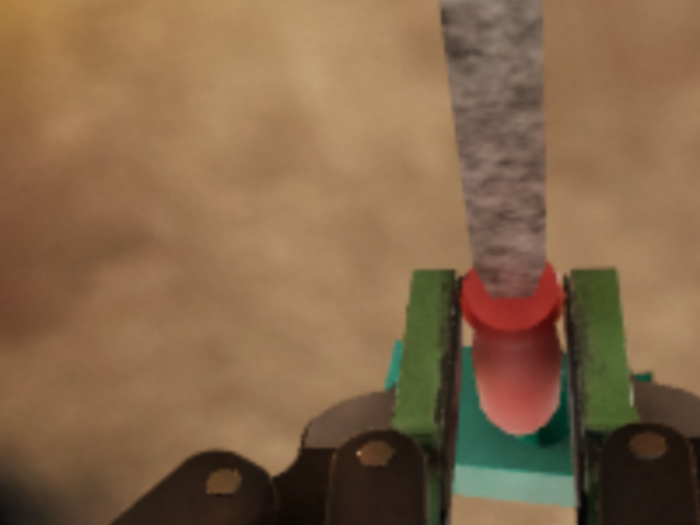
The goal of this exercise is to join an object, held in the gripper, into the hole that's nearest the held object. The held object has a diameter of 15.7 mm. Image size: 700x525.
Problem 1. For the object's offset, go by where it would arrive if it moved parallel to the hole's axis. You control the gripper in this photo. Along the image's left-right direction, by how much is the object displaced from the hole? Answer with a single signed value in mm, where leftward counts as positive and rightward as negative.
+4 mm
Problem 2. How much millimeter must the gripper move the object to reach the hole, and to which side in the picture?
4 mm to the right
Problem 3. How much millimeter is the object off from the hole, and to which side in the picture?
4 mm to the left
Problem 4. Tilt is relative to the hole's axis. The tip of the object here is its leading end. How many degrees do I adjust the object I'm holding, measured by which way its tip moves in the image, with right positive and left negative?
15°
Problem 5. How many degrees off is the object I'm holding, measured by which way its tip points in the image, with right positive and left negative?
-15°
